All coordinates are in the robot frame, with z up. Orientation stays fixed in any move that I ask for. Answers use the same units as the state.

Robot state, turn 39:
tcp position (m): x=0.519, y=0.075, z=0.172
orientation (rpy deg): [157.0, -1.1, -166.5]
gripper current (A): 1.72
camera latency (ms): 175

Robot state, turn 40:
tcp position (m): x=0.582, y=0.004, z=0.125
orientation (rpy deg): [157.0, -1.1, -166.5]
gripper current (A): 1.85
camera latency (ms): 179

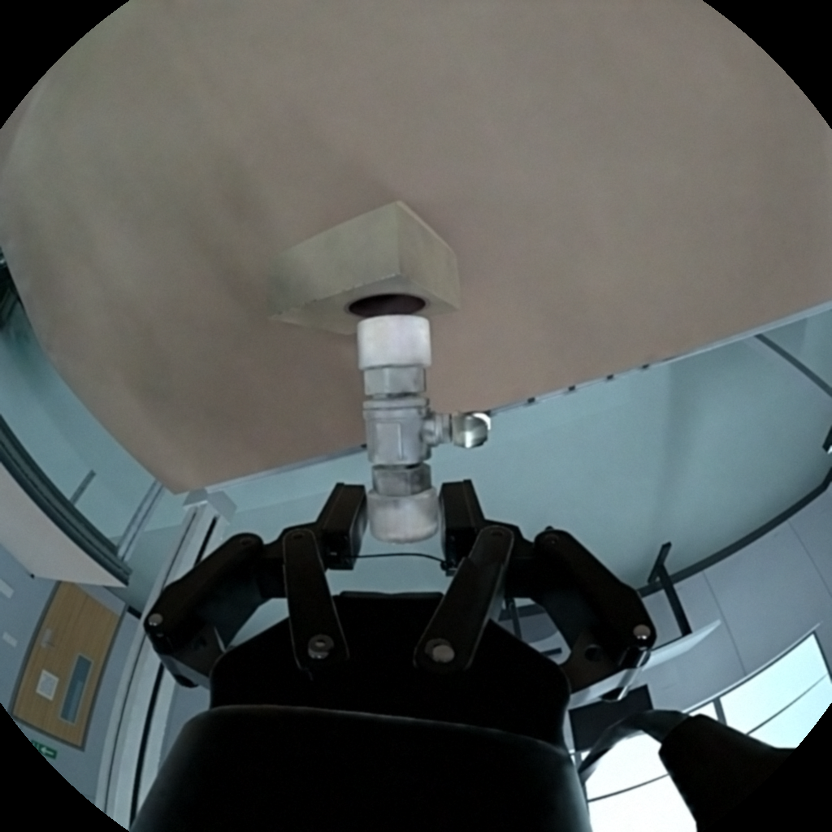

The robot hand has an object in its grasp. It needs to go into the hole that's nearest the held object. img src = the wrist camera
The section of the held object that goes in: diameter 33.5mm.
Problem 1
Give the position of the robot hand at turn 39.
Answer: x=0.519, y=0.075, z=0.172
